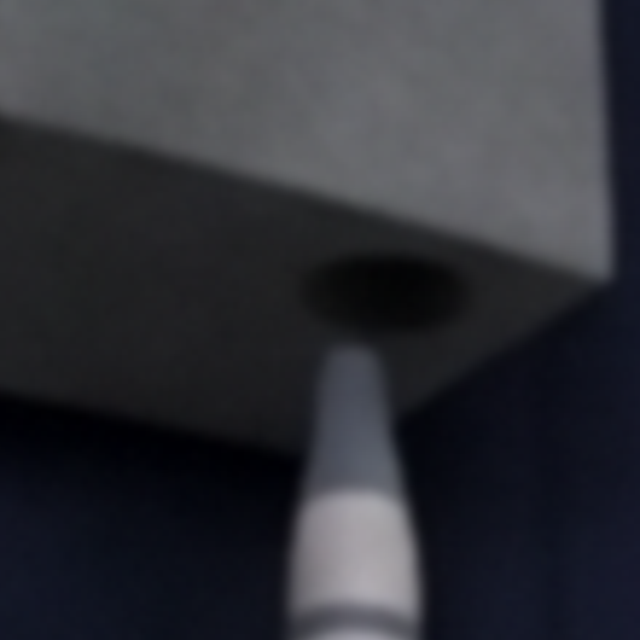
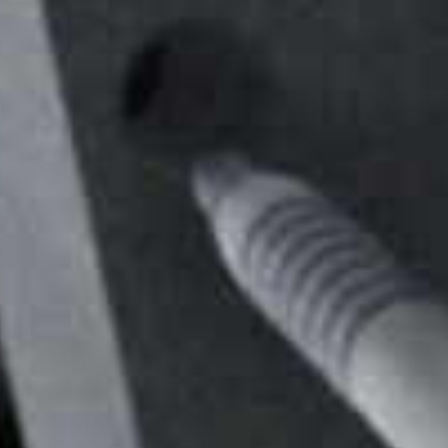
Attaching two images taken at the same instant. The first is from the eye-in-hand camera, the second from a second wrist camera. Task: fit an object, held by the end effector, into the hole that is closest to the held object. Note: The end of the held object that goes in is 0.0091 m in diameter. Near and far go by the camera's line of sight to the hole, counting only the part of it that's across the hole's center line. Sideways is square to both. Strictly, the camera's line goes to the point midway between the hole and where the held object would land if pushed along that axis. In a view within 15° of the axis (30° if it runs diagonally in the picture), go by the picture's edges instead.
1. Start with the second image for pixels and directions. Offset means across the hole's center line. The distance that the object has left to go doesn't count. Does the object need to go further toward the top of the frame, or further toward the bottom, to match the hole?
Further toward the top

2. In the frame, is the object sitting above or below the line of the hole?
Below

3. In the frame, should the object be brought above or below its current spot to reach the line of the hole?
Above

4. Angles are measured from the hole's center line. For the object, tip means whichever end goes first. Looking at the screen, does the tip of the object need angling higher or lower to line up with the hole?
Lower

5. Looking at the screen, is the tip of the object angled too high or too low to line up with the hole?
Too high

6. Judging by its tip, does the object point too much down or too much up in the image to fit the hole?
up

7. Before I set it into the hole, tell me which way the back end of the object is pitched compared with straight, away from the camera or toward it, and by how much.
Toward the camera by 3.8°
